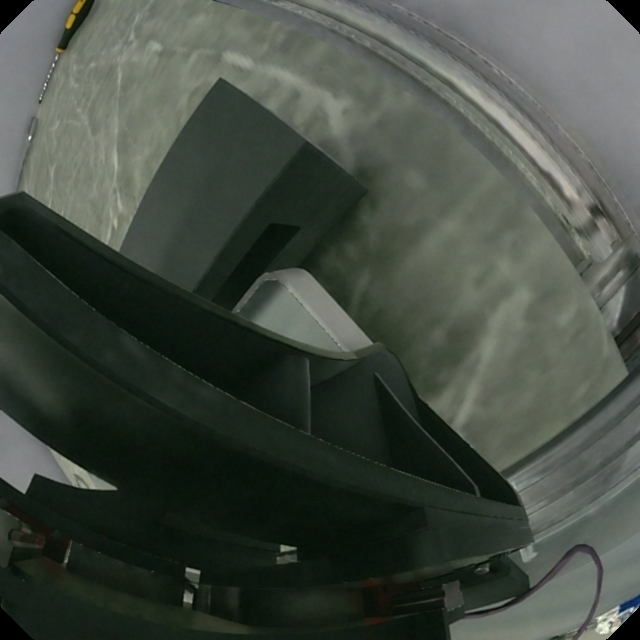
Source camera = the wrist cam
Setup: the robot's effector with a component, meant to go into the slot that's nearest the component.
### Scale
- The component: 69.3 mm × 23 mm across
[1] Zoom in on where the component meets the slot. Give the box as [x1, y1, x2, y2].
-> [130, 180, 370, 420]
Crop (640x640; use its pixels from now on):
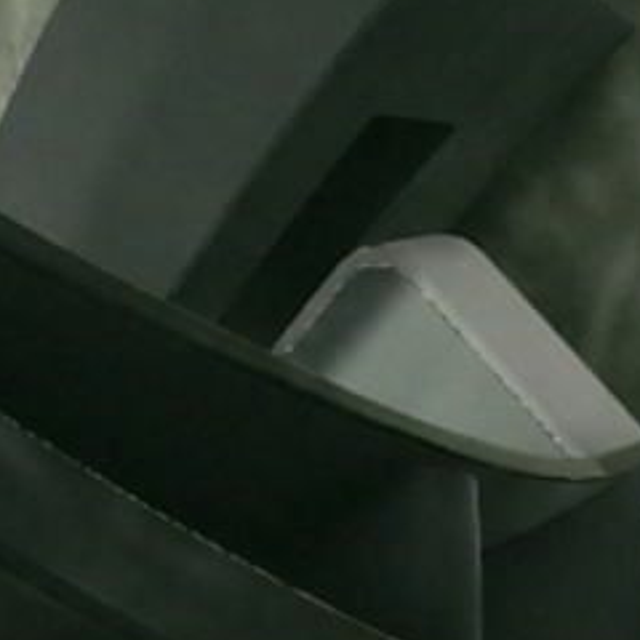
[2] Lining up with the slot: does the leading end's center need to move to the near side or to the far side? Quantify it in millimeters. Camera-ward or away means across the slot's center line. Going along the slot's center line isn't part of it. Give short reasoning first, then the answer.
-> Leading end at (290,359), slot at (271,304)
Gap along the axis ≈ 3.2 mm
Pushed straight in, it lands at (278,345)
Its miss has a component of 35.5 px to the far side
Scale that way ≈ 1.77 px/mm
Offset = 35.5 / 1.77 = 20.1 mm
Answer: near side, 20.1 mm
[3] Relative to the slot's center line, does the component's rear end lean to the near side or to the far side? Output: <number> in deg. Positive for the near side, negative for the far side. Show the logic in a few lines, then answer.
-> If it were straight, the component would be seen about 76° from end-on
It's seen about 76° from end-on
Its rear end leans 76 - 76 = 0°
Answer: 0
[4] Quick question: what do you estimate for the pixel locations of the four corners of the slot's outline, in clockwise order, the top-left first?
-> (374,114), (461,122), (214,423), (118,469)
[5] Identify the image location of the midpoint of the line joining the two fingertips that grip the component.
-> (472,560)
